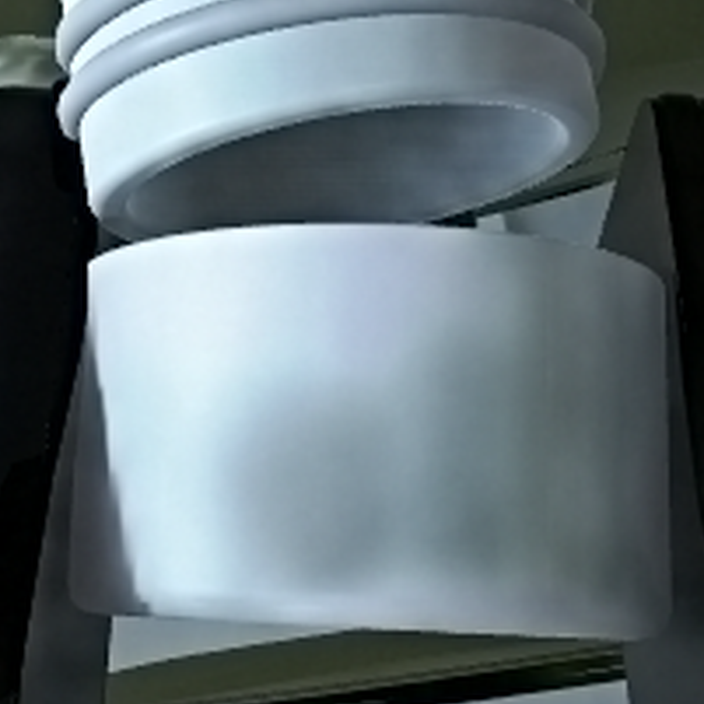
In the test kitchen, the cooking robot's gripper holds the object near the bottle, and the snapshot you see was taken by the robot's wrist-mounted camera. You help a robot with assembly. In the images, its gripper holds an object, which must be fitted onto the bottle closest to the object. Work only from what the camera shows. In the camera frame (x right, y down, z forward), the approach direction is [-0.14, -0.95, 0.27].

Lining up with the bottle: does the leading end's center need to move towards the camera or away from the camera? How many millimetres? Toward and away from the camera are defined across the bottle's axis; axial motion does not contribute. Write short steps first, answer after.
Leading end at (362, 290), bottle at (343, 185)
Gap along the axis ≈ 4.6 mm
Pushed straight on, it lands at (346, 206)
Its miss has a component of 21.0 px away from the camera
Scale that way ≈ 4.92 px/mm
Offset = 21.0 / 4.92 = 4.3 mm
So: 4.3 mm towards
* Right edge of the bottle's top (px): (604, 136)
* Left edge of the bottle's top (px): (93, 232)
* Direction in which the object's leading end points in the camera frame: [0.05, -0.97, 0.25]
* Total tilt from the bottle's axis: 11 degrees
